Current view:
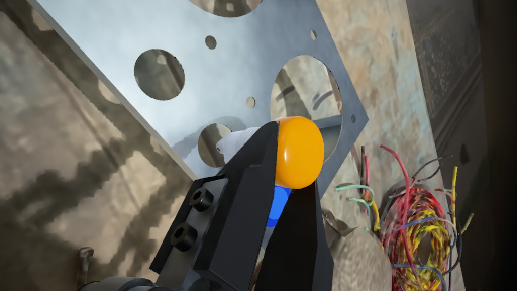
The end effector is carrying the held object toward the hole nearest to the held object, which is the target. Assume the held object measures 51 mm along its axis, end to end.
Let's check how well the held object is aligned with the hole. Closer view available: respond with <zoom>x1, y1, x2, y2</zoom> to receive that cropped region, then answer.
<zoom>150, 80, 320, 250</zoom>
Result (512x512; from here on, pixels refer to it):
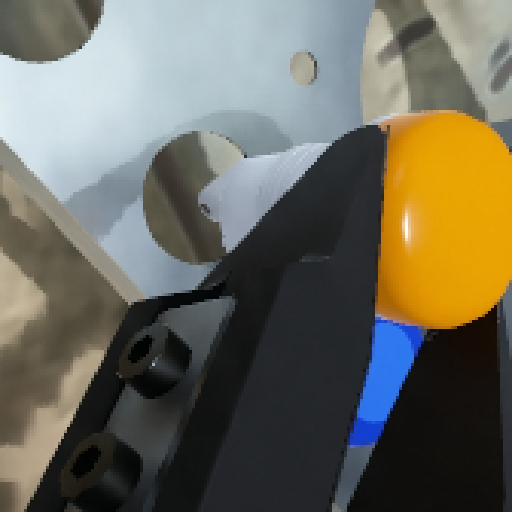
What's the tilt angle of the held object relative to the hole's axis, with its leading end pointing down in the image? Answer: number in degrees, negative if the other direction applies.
0.4
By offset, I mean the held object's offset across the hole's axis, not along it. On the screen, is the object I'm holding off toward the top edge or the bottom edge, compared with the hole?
bottom
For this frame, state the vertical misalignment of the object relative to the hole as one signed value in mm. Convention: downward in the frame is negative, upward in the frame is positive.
-1.8 mm
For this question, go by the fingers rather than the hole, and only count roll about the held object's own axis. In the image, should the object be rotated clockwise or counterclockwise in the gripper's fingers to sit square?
counterclockwise
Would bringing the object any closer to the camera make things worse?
No
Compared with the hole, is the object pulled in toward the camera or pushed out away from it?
Pushed out
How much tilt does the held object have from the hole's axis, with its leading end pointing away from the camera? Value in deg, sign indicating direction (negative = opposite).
-1.1
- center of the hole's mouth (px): (203, 197)
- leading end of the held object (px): (234, 210)
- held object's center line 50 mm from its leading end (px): (473, 220)
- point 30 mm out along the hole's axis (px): (322, 202)
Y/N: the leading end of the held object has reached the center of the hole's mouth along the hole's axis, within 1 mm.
yes
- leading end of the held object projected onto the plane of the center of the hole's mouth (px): (233, 210)
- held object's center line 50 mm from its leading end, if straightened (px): (467, 223)
